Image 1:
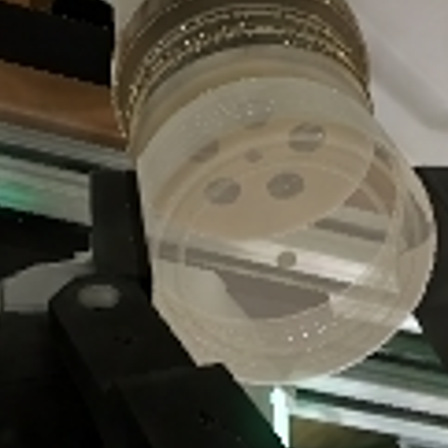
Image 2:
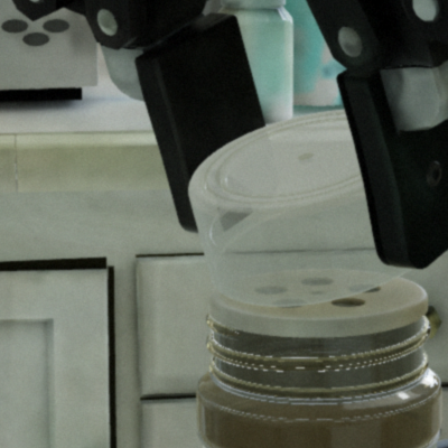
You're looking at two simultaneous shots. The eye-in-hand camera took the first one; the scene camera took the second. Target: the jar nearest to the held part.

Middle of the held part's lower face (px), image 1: (264, 207)
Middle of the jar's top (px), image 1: (254, 157)
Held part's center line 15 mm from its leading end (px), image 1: (283, 252)
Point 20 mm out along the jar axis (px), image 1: (272, 245)
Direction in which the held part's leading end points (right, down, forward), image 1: [-0.04, -0.42, 0.91]
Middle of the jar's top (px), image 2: (318, 291)
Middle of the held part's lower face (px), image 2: (328, 247)
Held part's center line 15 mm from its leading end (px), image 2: (309, 172)
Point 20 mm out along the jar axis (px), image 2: (316, 182)
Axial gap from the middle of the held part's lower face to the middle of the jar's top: 0.0074 m
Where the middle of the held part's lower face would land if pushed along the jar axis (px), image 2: (328, 286)
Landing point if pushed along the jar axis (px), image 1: (258, 176)
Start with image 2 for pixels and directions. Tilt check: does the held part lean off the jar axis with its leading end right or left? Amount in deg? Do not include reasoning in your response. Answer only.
Right, 12 degrees
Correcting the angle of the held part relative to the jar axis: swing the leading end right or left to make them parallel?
Left
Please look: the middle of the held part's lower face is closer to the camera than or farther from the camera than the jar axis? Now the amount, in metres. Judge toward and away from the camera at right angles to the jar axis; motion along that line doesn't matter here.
Farther, 0.0039 m
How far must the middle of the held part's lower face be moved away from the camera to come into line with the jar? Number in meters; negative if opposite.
-0.0039
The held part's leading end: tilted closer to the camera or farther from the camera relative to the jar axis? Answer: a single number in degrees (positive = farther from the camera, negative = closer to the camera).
+13
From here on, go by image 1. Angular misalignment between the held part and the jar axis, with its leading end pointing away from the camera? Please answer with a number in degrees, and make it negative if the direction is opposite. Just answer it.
+17
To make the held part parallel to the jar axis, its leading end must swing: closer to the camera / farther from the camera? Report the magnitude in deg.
Closer, 17 degrees
